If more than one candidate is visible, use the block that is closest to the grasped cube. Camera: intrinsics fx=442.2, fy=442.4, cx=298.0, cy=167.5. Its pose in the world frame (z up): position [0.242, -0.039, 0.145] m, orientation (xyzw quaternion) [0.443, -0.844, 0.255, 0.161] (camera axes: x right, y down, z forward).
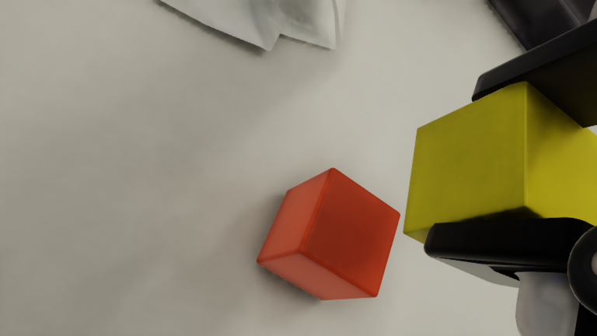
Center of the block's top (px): (355, 230)
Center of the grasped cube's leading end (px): (451, 202)
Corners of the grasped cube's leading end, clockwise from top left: (416, 127), (492, 177), (488, 278), (401, 233)
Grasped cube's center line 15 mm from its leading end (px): (505, 188)
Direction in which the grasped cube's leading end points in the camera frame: [-0.53, 0.28, 0.80]
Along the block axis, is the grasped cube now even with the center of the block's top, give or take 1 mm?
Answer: No
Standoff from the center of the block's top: 30 mm
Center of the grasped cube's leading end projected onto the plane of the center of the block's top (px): (375, 224)
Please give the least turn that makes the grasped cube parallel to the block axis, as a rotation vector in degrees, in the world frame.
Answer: [-1, 2, 0]
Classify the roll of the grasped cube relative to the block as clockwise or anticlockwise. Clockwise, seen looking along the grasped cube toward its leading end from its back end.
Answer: Anticlockwise
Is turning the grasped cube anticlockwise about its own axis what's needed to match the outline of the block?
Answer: No
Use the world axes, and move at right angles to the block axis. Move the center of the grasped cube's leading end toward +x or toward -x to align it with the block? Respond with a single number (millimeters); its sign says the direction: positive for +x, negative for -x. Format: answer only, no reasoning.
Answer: 3
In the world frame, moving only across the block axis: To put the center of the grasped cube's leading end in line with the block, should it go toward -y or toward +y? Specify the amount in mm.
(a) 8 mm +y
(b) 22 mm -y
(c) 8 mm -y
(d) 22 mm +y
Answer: a
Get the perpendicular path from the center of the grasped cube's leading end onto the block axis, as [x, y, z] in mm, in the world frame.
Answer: [2.9, 7.6, 0.0]
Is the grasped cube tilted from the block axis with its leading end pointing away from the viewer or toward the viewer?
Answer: Toward
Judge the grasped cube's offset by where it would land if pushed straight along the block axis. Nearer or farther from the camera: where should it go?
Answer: nearer
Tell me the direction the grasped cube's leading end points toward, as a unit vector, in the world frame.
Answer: [0.03, 0.02, -1.00]
